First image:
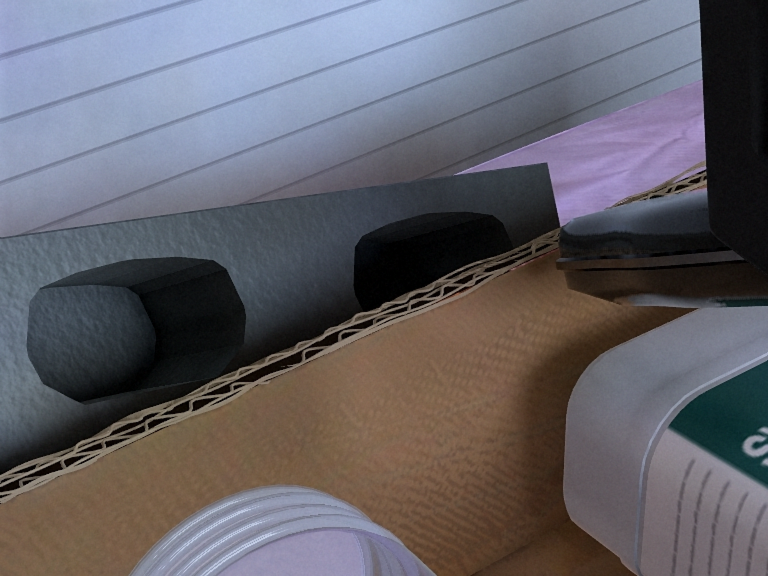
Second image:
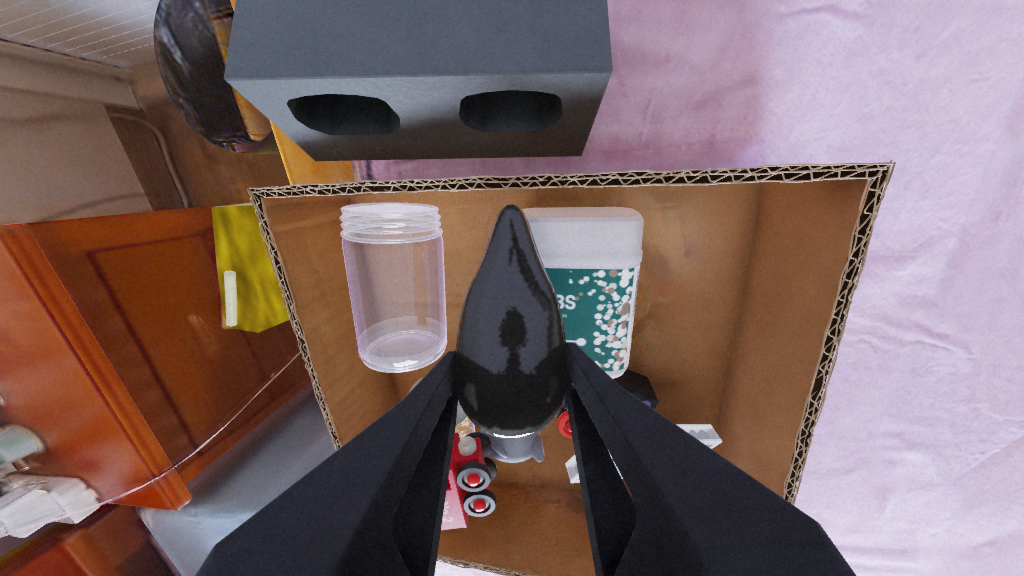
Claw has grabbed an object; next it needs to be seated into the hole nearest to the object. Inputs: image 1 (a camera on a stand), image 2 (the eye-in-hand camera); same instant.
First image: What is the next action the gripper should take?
Swing the object's tail end 4° toward the top of the picture, pivoting on its leading end. Shift the object 4 mm toward the top of the picture. Then guide it straight in.
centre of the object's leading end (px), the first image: (565, 260)
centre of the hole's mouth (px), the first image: (438, 269)
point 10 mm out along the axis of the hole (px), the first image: (469, 262)
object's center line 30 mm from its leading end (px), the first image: (691, 247)
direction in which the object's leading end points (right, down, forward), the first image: [-0.56, 0.06, 0.83]
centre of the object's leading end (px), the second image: (511, 205)
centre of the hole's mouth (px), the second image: (510, 112)
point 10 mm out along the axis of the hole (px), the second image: (511, 135)
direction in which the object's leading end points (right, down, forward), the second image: [0.00, -1.00, 0.09]
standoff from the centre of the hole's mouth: 37 mm
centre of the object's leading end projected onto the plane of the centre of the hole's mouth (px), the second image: (510, 119)
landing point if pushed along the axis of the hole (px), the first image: (441, 288)
